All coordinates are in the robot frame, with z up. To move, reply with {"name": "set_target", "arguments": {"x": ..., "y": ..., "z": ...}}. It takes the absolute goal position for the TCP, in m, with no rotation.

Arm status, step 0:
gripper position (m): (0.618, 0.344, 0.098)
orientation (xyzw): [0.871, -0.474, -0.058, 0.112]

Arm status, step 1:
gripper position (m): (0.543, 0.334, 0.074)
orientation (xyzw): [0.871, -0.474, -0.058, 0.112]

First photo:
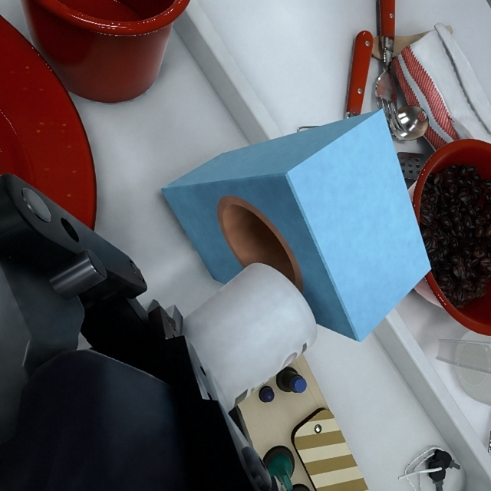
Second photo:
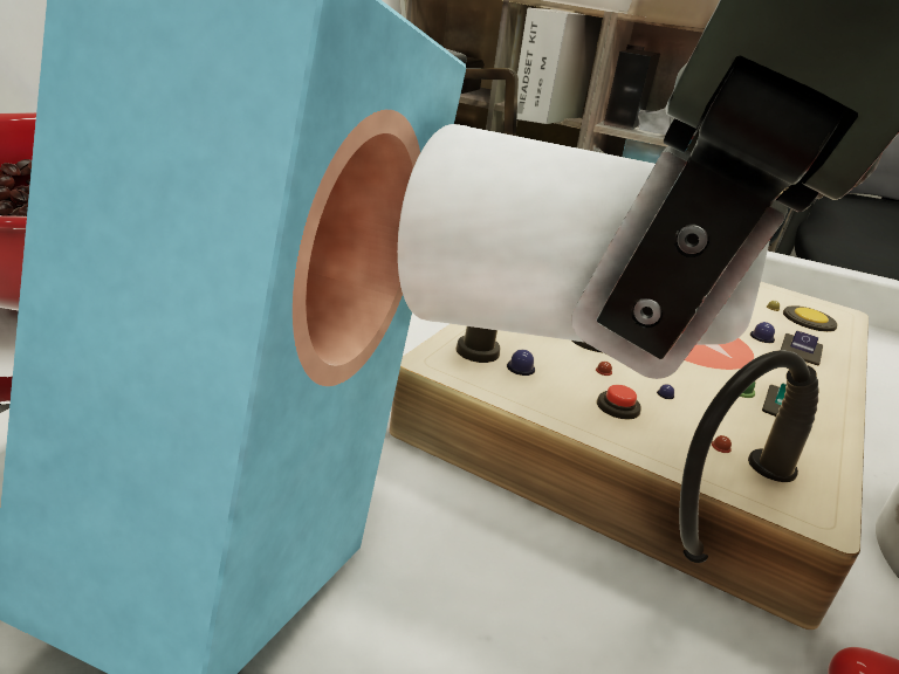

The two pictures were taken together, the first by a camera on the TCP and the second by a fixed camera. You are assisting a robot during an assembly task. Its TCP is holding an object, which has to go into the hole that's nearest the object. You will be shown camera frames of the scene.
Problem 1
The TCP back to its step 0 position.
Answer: {"name": "set_target", "arguments": {"x": 0.618, "y": 0.344, "z": 0.098}}
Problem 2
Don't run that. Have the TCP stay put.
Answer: {"name": "set_target", "arguments": {"x": 0.543, "y": 0.334, "z": 0.074}}
